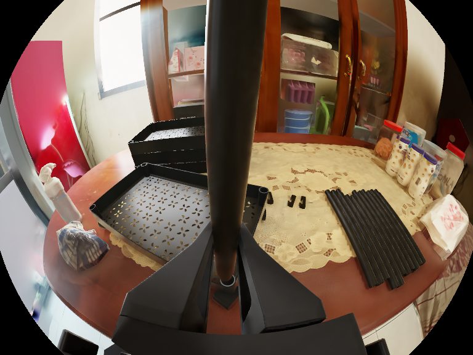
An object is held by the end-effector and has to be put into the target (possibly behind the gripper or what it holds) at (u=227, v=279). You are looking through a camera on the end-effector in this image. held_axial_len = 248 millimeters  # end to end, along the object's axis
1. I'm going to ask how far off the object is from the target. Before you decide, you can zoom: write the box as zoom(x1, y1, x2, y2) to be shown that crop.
zoom(170, 220, 270, 320)
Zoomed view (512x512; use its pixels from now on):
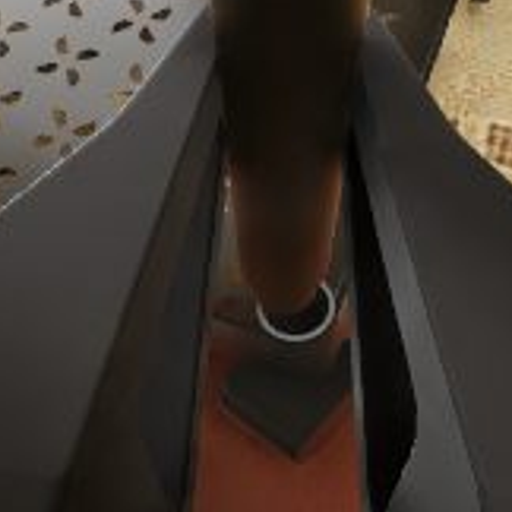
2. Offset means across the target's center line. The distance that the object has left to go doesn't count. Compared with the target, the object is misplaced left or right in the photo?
Left
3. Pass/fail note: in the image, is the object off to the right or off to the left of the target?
Off to the left
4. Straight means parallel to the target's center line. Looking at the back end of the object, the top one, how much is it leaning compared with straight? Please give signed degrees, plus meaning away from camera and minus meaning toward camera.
-6°
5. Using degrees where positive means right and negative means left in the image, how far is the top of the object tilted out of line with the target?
3°
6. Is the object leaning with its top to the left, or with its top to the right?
Top to the right
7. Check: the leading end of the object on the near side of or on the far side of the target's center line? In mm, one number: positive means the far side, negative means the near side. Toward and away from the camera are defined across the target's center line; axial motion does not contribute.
-1.3
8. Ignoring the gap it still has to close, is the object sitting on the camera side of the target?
Yes
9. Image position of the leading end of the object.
[283, 284]
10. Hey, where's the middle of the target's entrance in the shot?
[295, 305]
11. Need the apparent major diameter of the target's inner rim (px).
64 px
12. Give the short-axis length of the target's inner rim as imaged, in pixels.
56 px
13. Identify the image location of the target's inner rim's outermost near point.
[300, 333]
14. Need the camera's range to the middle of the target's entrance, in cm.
20.2 cm
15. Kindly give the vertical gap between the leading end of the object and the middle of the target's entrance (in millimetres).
16.7 mm
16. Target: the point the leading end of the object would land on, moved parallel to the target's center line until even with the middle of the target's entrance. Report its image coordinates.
[288, 312]
